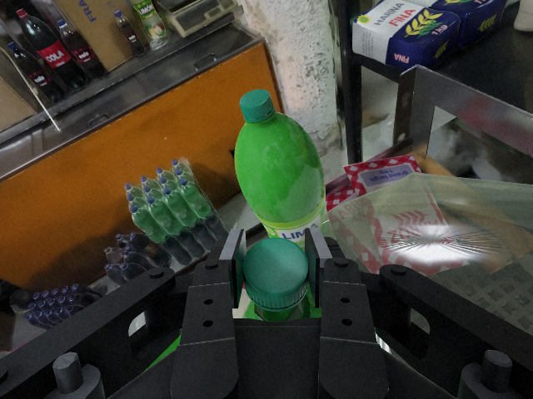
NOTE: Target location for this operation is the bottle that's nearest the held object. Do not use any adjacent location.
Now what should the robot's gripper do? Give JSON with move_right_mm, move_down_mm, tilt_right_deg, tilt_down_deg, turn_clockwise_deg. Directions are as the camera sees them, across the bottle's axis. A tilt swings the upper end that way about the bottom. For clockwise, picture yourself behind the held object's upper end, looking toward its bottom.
{"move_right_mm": -5.2, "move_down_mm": 2.3, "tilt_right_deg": -13, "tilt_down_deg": 1, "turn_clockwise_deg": 0}
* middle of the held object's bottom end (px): (276, 280)
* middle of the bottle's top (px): (275, 299)
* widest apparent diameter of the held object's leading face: 64 px
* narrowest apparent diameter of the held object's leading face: 59 px
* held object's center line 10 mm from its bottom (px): (275, 270)
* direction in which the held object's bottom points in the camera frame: [0.04, 0.65, 0.76]
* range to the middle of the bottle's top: 17.3 cm
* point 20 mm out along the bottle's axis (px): (265, 285)
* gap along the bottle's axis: 19.0 mm
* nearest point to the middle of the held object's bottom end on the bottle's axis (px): (266, 285)
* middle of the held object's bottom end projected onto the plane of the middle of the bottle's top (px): (284, 294)
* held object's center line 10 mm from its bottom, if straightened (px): (271, 271)
